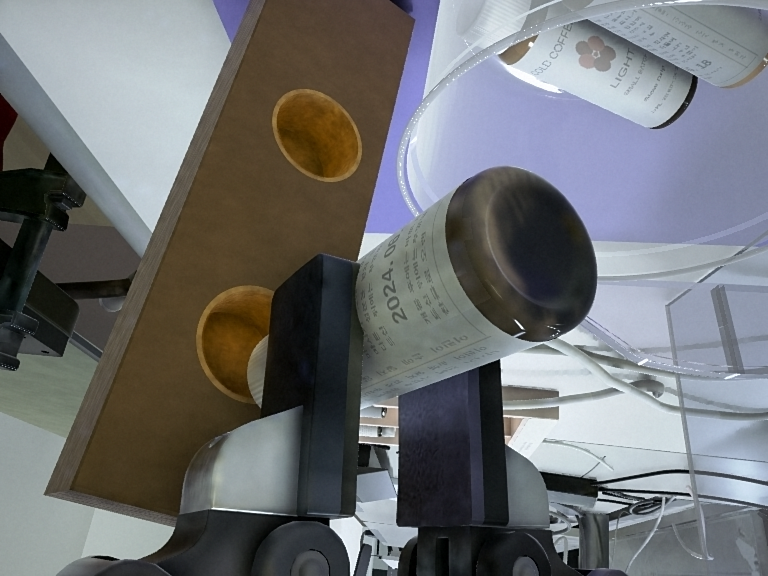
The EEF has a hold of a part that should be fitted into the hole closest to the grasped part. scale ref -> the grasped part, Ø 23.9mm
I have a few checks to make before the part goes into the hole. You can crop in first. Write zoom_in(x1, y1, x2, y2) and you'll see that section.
zoom_in(180, 106, 650, 576)
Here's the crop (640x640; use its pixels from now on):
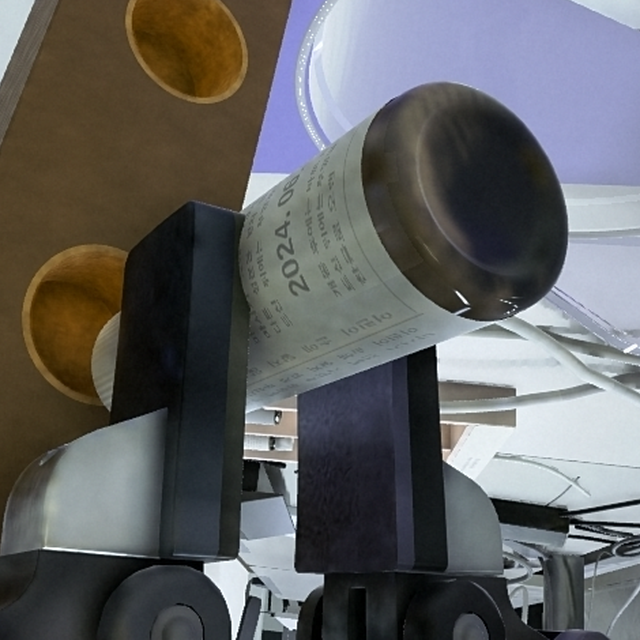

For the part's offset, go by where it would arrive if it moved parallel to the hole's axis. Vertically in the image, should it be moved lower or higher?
Higher

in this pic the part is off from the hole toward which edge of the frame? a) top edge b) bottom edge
b

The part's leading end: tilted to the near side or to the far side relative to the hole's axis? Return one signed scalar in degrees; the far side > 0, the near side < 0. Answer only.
+1

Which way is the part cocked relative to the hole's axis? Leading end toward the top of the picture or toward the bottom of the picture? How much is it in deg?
Down, 3 deg

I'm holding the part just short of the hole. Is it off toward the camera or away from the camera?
It's off away from the camera.

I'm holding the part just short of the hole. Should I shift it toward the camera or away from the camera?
I should shift it toward the camera.

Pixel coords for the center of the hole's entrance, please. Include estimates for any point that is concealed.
(103, 323)

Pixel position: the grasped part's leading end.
(150, 368)

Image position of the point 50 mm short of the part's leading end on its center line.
(322, 276)

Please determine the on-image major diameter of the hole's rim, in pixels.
150 px

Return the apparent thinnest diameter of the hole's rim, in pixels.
137 px

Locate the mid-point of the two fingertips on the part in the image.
(278, 260)

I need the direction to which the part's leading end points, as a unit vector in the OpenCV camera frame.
[-0.52, 0.33, 0.79]

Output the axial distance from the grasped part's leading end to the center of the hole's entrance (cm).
0.4 cm

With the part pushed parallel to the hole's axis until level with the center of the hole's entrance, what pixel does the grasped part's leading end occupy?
(139, 373)

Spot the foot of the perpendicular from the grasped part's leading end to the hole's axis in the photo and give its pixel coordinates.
(113, 317)
